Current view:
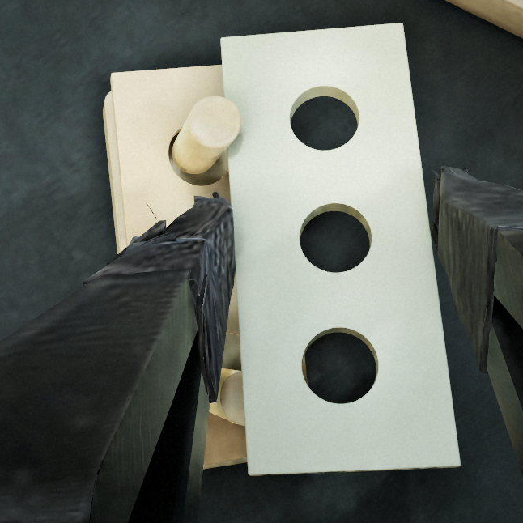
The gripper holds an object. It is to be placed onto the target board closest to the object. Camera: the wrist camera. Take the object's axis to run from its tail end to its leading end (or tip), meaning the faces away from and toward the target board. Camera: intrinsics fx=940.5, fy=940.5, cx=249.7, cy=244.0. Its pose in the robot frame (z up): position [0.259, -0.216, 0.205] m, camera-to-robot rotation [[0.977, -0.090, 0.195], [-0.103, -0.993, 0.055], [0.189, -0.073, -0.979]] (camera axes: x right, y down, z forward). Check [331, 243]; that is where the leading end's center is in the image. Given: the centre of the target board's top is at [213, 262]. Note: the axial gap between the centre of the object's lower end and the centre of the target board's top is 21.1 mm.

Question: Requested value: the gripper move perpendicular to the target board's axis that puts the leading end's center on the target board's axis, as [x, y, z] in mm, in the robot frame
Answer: [-15.7, -0.3, 0.0]

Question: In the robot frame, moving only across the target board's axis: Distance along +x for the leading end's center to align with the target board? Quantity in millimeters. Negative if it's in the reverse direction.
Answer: -15.7

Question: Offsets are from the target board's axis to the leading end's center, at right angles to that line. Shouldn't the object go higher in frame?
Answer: No

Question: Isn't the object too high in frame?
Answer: Yes

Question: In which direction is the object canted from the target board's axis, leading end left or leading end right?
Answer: right

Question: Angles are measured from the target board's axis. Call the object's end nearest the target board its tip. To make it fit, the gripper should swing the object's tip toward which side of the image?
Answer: Left

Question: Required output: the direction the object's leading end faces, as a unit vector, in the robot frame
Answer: [0.22, -0.22, -0.95]

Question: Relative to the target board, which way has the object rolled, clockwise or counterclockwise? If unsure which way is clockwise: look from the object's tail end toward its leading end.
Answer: clockwise

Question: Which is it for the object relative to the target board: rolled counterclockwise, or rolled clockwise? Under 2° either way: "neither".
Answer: clockwise

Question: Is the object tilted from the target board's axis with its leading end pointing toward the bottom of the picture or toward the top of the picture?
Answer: down

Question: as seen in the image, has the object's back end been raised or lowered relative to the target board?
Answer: it's been raised.

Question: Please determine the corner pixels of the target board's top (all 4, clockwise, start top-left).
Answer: [108, 69], [275, 60], [317, 452], [147, 475]

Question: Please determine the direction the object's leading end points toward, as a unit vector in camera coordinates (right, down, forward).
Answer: [0.05, 0.27, 0.96]

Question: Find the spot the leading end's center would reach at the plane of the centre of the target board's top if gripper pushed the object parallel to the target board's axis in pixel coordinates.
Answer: [299, 252]
